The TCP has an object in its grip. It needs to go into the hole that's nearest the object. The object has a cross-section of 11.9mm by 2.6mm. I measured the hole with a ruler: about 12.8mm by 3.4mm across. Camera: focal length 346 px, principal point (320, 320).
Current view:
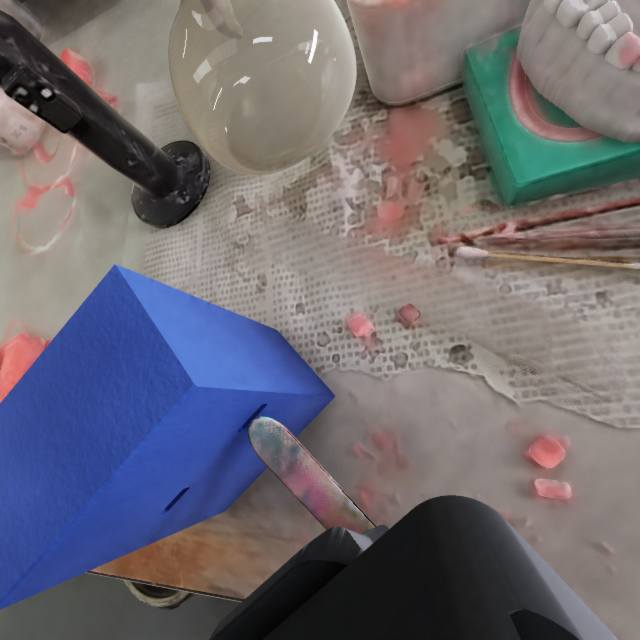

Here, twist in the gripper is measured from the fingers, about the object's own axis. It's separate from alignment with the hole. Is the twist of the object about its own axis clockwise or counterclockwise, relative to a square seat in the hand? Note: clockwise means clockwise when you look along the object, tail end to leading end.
clockwise

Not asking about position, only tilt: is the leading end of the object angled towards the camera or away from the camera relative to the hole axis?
towards

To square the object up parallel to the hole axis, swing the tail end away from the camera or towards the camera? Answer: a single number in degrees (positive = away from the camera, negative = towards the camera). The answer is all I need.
-21

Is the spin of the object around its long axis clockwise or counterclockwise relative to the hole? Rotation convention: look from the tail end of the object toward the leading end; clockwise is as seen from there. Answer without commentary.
clockwise

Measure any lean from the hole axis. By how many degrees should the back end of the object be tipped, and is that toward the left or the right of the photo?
7°, toward the left.

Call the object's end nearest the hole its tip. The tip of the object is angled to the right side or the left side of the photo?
It is angled to the left side.

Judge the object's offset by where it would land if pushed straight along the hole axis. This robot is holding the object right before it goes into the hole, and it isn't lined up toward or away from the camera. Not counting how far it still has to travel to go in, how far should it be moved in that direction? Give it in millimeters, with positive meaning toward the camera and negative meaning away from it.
-3 mm

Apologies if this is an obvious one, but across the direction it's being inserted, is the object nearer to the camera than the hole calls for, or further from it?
nearer

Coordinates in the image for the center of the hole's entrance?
(252, 418)

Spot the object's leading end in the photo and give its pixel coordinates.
(252, 420)

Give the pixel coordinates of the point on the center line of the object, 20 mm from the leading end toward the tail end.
(296, 468)

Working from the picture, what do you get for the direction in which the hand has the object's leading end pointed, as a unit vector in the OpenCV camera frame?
[-0.69, -0.72, 0.06]

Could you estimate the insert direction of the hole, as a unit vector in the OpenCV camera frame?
[-0.63, -0.64, 0.43]

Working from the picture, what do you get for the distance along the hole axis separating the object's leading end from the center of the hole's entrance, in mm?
2

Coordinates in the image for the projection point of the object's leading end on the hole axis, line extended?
(254, 422)

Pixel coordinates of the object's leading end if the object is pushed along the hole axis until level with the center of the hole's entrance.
(249, 416)
